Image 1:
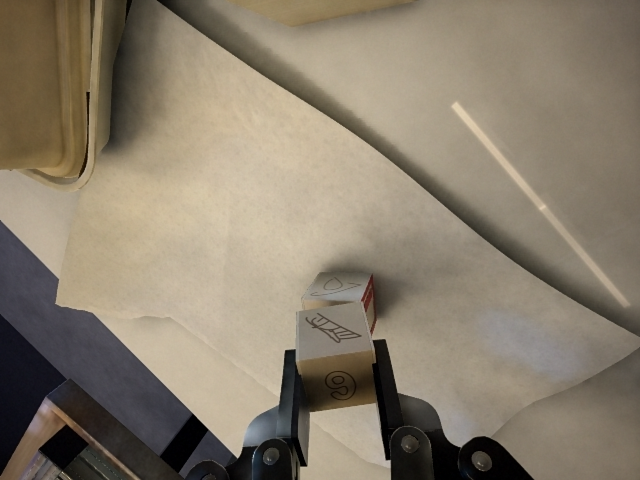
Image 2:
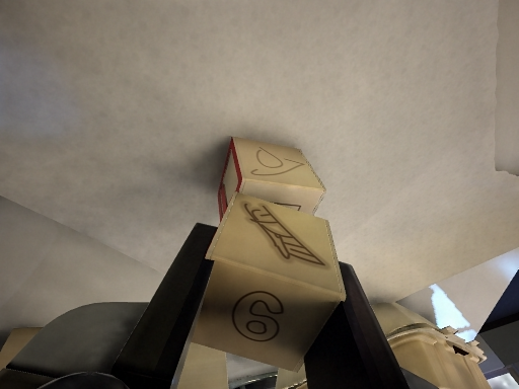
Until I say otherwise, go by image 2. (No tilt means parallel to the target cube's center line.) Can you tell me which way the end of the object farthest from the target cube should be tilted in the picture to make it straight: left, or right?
Right
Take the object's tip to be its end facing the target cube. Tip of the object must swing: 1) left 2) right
1
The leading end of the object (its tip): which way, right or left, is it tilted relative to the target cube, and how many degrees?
Right, 13.6°
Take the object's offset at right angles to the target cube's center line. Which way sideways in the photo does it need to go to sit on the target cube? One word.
right
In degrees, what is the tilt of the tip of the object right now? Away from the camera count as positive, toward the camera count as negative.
+16.6°
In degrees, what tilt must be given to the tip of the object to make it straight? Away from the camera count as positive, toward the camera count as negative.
-16.6°
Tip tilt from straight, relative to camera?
16.6° away from the camera.
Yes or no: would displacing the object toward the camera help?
Yes
